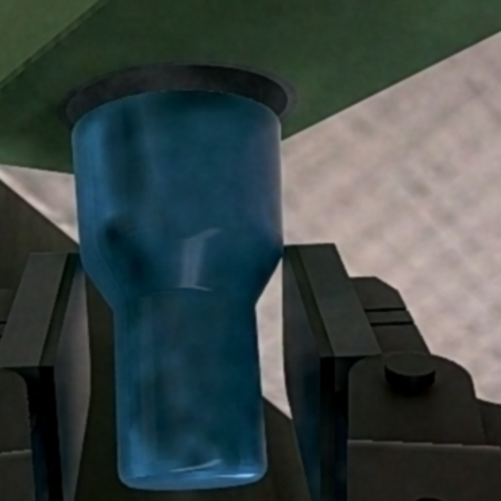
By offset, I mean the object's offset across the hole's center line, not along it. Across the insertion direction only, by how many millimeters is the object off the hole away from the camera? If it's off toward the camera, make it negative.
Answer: -6 mm

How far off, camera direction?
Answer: 6 mm too close to the camera.

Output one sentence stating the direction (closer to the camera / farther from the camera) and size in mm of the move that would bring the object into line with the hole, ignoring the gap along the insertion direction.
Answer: Move it 6 mm farther from the camera.

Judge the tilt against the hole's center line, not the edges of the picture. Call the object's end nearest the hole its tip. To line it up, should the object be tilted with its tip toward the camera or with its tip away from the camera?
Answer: Tilt it 2.4° with its tip toward the camera.
